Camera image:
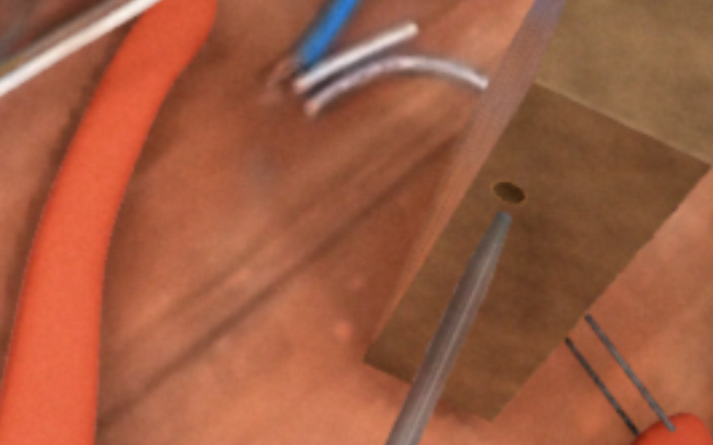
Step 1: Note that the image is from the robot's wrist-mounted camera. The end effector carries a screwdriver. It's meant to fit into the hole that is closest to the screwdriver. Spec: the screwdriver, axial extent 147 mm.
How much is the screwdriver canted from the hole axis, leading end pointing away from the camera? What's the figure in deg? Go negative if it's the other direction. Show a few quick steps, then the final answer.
If it were straight, the screwdriver would be seen about 55° from end-on
It's seen about 65° from end-on
Its back end leans 65 - 55 = 10° farther from the camera, so its leading end points closer to the camera
Answer: -10
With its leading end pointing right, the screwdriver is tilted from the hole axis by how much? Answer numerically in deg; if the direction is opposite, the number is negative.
2
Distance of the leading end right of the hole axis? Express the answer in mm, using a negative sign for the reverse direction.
0.5
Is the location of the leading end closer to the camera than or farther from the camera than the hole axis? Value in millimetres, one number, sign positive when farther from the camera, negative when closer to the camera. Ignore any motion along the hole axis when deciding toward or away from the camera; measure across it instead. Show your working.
Leading end at [504, 215], hole at [509, 192]
Gap along the axis ≈ 6.9 mm
Pushed straight in, it lands at [517, 181]
Its miss has a component of 13.1 px closer to the camera
Scale that way ≈ 3.83 px/mm
Offset = 13.1 / 3.83 = 3.4 mm
Answer: -3.4
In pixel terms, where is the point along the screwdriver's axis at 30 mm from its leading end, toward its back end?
[427, 388]
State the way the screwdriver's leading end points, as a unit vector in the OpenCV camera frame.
[0.41, -0.82, 0.39]
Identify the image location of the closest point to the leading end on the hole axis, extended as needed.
[496, 226]
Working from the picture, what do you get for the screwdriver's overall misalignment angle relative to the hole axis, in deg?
11 deg
